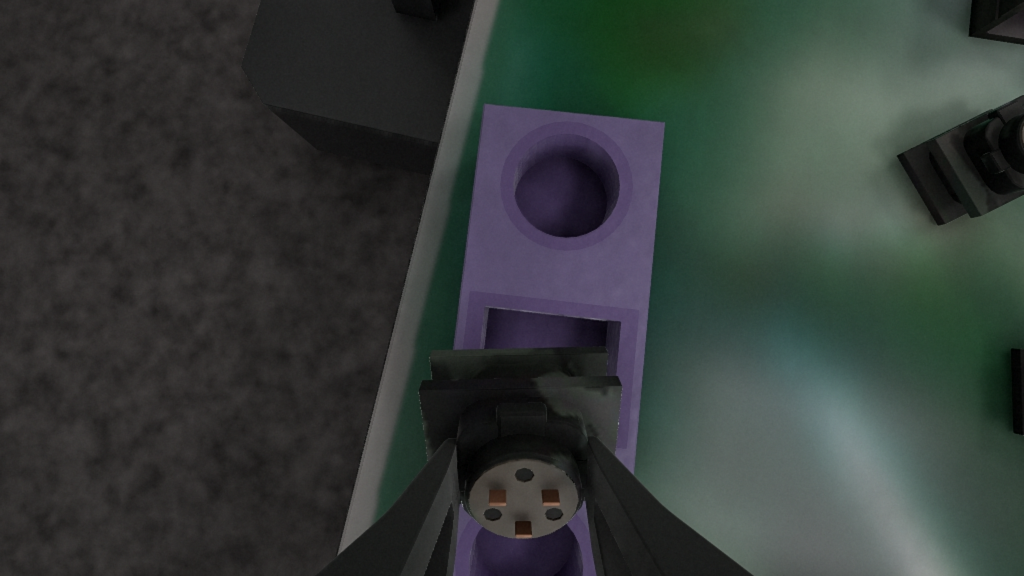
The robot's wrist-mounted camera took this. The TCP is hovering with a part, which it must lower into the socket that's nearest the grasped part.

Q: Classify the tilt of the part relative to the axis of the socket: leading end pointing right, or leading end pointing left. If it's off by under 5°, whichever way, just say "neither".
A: neither
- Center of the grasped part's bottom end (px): x=519, y=403

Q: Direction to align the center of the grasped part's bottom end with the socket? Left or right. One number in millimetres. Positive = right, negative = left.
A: 10.9

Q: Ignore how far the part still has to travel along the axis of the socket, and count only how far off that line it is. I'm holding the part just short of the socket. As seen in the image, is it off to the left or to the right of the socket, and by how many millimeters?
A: To the left, 10.9 mm
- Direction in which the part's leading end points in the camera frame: [-0.01, -0.39, 0.92]

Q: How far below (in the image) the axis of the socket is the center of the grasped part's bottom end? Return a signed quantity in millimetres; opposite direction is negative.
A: 7.6

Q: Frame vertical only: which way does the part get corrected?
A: Toward the top

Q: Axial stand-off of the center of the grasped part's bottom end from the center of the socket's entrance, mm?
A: Unclear when looking along the axis: about 19 to 36 mm. A side view would help.
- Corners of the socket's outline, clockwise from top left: x=484, y=305, x=621, y=321, x=610, y=432, x=471, y=416
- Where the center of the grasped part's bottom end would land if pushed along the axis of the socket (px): x=519, y=388
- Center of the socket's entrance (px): x=546, y=368

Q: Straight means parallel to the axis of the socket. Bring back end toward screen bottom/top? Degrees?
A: Toward screen top, 27°

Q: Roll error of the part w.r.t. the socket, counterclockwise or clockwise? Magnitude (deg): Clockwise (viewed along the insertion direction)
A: Counterclockwise, 8°
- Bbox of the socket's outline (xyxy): [471, 305, 621, 432]
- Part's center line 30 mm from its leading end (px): x=522, y=481
